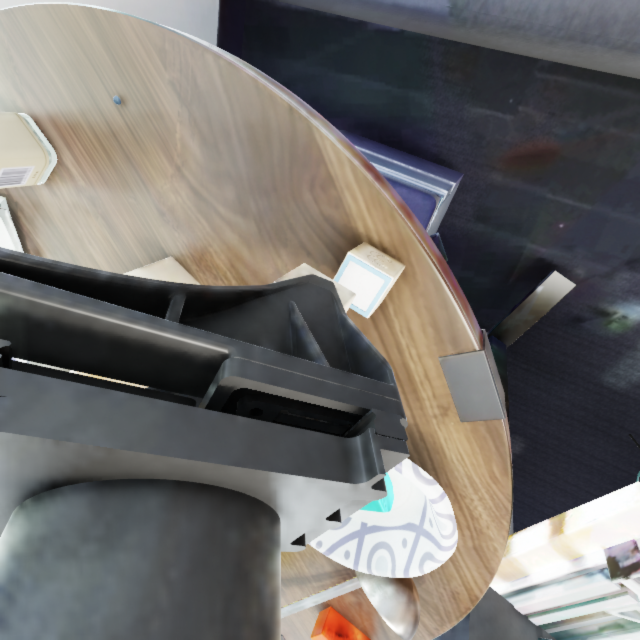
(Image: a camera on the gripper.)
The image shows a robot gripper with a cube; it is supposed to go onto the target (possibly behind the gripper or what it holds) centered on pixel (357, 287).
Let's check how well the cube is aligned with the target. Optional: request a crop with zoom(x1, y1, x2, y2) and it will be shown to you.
zoom(270, 190, 470, 390)
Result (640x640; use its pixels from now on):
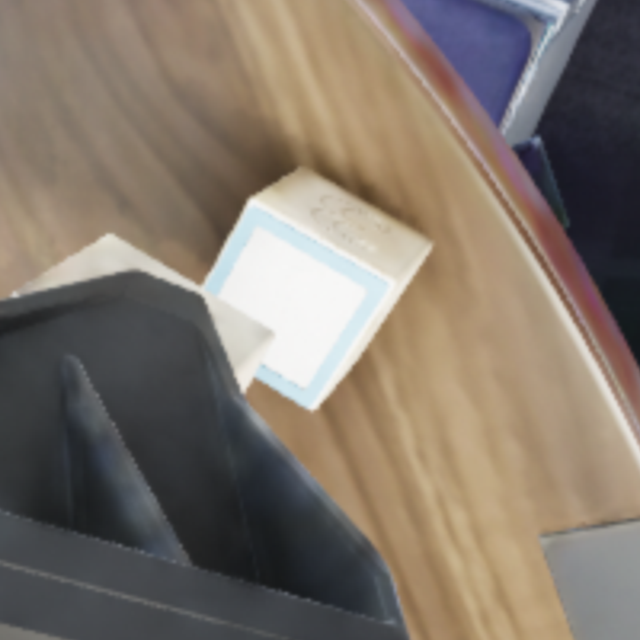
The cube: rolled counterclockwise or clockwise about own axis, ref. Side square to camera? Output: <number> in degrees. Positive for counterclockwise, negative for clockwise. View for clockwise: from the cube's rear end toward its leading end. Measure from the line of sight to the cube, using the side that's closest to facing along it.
16
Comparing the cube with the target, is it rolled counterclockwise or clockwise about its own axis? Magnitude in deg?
Counterclockwise, 1°
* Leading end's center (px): (156, 354)
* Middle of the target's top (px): (280, 310)
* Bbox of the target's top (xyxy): [180, 199, 391, 414]
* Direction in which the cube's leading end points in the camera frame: [0.39, -0.44, 0.81]
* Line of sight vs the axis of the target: 27°
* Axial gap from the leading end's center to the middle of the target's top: 26.9 mm
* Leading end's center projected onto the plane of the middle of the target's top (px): (217, 298)
